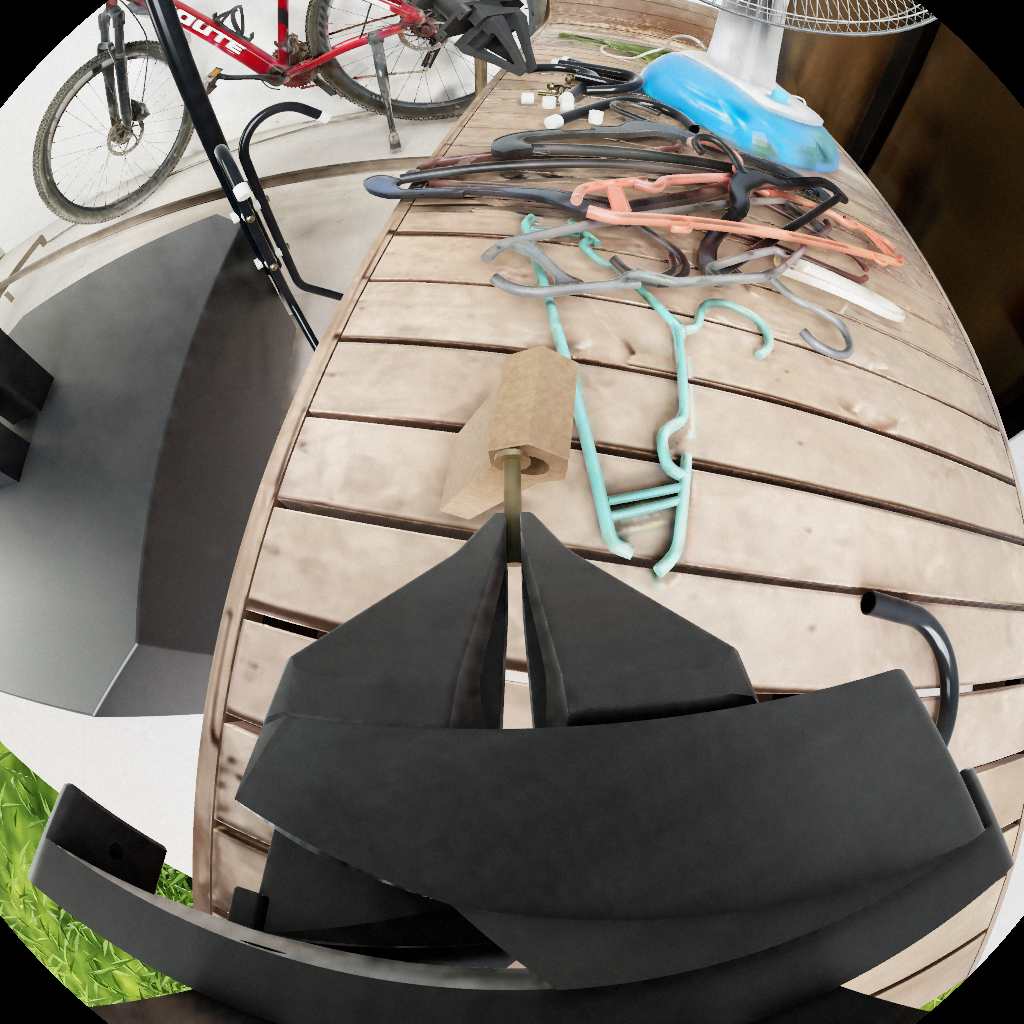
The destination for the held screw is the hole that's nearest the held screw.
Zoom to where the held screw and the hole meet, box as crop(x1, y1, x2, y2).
crop(370, 380, 620, 630)
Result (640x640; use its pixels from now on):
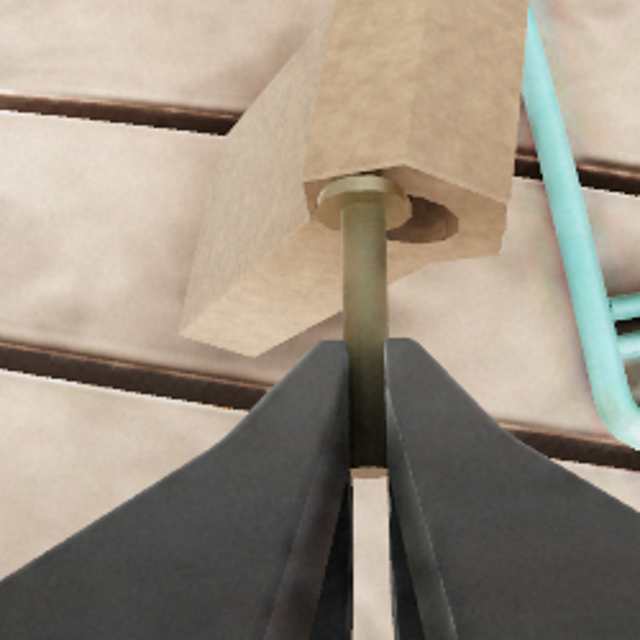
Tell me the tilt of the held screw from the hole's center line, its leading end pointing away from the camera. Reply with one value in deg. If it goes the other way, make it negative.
1
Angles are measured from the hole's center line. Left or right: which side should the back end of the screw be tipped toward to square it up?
Left
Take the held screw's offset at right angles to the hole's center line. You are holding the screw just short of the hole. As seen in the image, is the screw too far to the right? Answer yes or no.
No
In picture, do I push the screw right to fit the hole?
Yes
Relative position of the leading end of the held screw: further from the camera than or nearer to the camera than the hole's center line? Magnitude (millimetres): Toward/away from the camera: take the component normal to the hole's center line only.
nearer, 7.5 mm
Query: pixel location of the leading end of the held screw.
(362, 187)
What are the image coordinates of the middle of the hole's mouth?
(405, 219)
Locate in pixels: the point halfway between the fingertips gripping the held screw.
(367, 393)
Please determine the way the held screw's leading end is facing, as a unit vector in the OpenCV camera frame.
[-0.02, -0.93, 0.36]
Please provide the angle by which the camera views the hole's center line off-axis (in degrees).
64°
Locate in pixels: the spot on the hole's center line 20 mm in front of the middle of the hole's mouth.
(380, 388)
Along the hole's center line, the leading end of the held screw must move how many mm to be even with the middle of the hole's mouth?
0.7 mm
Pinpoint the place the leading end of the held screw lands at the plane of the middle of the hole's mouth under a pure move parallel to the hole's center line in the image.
(363, 182)
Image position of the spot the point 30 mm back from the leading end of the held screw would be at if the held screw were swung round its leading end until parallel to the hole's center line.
(318, 461)
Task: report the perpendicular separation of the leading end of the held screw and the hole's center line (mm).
9.1 mm
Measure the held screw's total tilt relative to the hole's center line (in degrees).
9°
